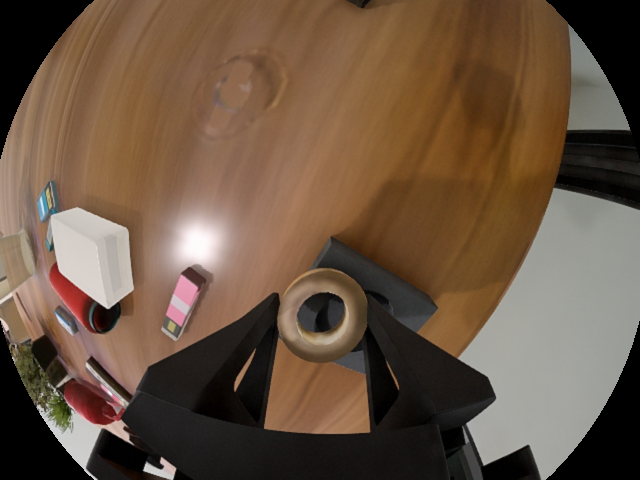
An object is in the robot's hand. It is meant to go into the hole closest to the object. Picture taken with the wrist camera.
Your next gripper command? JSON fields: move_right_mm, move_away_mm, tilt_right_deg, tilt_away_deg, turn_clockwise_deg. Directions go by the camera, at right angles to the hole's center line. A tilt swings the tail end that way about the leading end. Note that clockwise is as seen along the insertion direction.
{"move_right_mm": 18.7, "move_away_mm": 20.4, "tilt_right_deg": -2, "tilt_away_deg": 21, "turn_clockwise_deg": 0}
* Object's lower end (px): [320, 310]
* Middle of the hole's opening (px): [353, 324]
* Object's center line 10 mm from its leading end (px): [319, 314]
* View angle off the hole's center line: 39°
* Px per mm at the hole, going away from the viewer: 1.2
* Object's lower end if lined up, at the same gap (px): [355, 336]
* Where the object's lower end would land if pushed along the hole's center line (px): [320, 298]
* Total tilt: 21°
